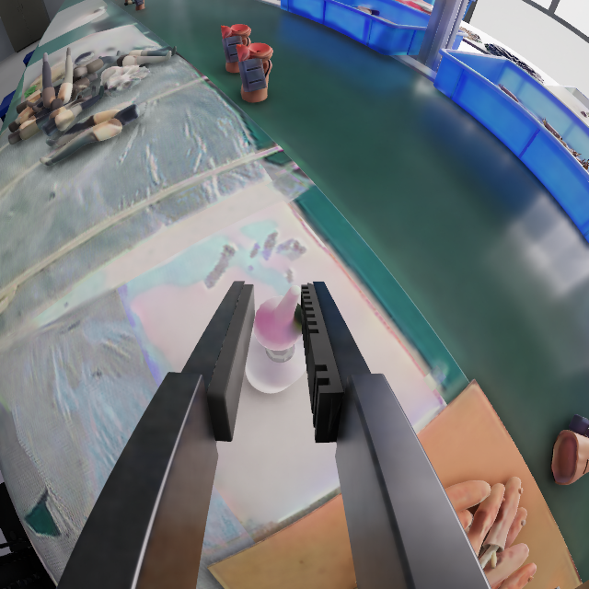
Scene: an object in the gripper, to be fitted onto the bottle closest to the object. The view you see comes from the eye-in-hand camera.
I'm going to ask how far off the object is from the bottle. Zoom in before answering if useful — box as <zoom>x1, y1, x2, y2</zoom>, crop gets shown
<zoom>210, 250, 350, 390</zoom>
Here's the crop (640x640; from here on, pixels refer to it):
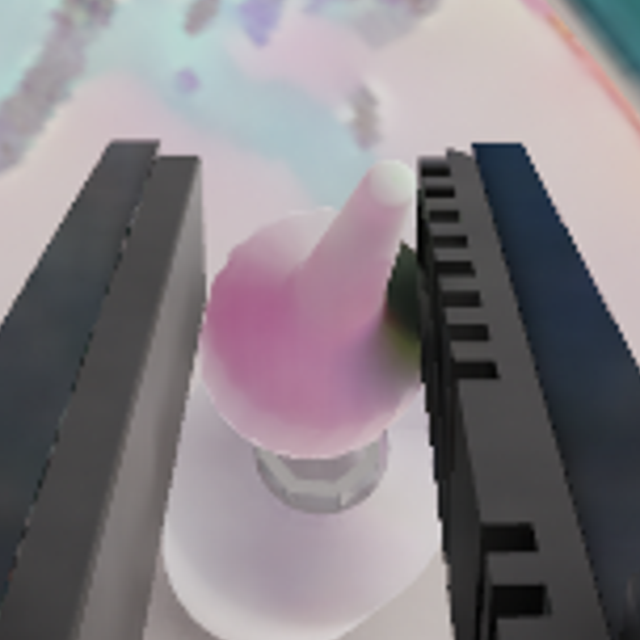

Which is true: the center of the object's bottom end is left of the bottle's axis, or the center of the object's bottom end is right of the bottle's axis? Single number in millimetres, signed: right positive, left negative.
-1

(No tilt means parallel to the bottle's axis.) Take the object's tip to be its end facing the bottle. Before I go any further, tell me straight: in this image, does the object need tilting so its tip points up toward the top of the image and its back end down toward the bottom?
No

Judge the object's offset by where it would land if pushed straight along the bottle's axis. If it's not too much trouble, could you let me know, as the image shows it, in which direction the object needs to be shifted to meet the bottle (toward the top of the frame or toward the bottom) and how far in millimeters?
Toward the top of the frame, 2 mm

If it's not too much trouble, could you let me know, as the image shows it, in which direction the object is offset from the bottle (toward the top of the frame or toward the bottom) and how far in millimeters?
Toward the bottom of the frame, 2 mm

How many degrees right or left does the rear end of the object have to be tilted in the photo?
6° left.
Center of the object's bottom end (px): (306, 353)
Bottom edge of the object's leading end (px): (303, 462)
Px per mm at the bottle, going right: 10.1
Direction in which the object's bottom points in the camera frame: [-0.17, 0.36, 0.92]
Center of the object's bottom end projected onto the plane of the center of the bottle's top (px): (306, 459)
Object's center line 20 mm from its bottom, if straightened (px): (306, 255)
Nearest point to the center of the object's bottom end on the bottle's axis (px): (323, 323)
